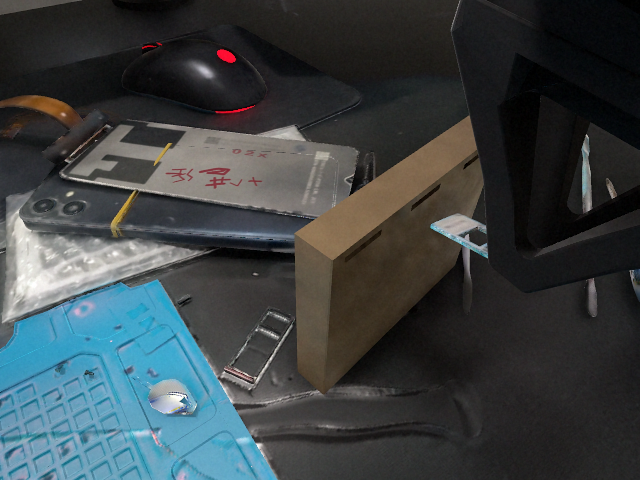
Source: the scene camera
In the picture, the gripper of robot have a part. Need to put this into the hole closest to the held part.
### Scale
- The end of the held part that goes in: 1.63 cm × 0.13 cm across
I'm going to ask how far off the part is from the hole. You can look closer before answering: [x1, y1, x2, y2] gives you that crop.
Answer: [390, 160, 530, 300]
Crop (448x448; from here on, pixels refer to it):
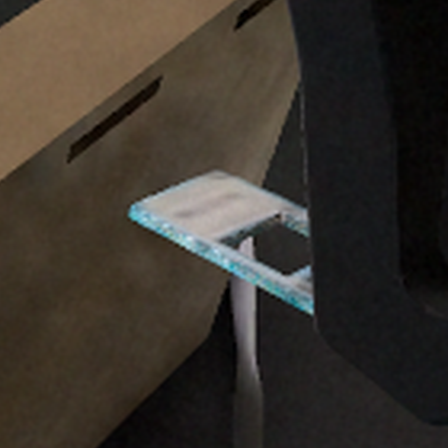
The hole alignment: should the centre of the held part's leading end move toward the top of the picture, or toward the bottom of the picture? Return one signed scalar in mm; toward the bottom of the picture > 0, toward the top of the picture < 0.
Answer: -4
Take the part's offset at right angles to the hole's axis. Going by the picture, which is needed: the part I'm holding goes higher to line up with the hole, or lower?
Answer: higher
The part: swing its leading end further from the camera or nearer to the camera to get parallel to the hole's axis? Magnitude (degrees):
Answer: Nearer, 13.6°
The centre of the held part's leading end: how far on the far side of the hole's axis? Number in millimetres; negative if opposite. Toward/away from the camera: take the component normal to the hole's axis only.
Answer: +8
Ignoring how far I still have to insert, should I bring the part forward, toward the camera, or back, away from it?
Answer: I should bring it forward.
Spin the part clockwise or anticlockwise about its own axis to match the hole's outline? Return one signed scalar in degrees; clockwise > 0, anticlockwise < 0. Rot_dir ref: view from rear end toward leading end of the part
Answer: -9.9
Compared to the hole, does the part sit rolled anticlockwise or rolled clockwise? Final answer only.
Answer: Clockwise
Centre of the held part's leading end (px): [172, 190]
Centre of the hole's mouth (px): [115, 118]
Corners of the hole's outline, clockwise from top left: [70, 145], [163, 73], [157, 92], [66, 165]
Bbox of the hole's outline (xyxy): [66, 73, 163, 165]
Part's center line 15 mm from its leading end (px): [285, 247]
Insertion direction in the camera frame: [-0.72, -0.50, 0.48]
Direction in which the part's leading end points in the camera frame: [-0.60, -0.43, 0.68]
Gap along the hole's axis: 7 mm
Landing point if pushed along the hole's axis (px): [119, 161]
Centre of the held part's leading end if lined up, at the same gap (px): [170, 147]
